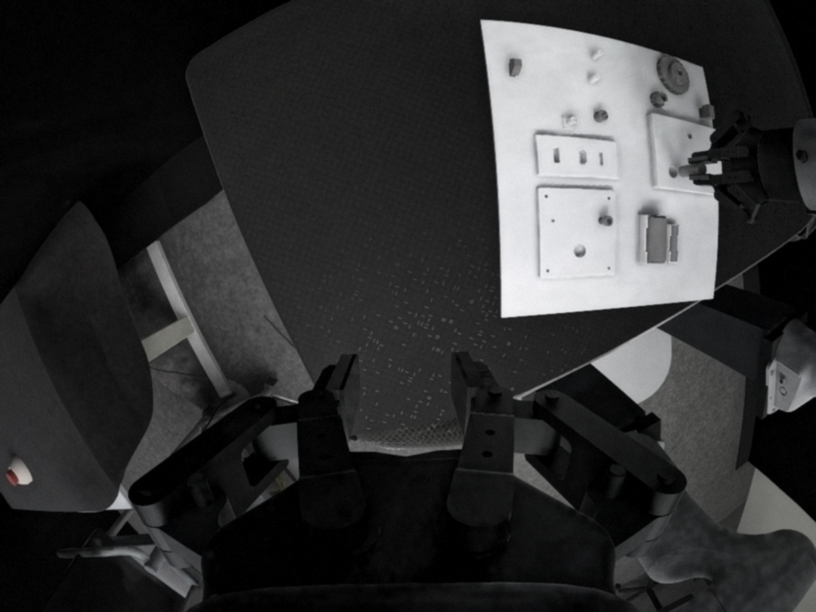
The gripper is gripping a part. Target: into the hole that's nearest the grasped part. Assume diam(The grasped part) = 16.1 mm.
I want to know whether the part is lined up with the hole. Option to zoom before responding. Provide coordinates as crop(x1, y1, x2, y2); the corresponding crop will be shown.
crop(650, 130, 750, 230)
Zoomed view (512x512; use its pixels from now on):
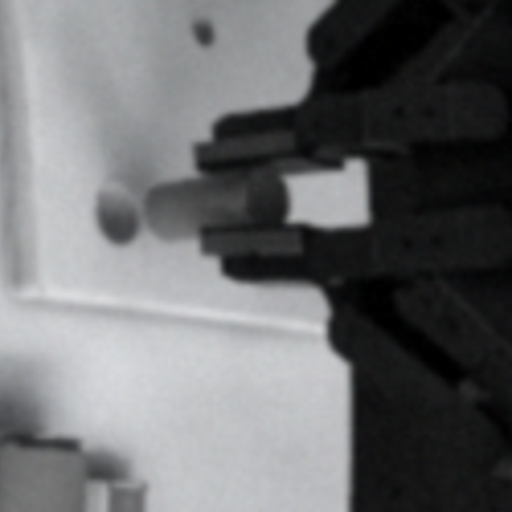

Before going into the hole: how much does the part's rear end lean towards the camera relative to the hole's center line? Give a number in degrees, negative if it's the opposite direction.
10

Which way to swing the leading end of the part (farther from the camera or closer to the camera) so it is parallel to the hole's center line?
closer

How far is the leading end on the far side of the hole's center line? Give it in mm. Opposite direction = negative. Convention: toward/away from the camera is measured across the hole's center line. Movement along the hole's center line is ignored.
6.1

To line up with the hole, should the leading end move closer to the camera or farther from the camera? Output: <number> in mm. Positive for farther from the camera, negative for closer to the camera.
-6.1

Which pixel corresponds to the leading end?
x=166, y=213

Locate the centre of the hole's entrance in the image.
x=117, y=214

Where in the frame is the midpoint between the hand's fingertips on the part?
x=237, y=202

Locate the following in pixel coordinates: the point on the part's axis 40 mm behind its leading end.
x=247, y=200

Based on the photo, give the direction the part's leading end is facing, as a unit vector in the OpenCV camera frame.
[0.17, -0.25, 0.95]

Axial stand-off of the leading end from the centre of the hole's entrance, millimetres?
14.0 mm

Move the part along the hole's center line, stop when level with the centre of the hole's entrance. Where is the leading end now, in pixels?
x=132, y=216
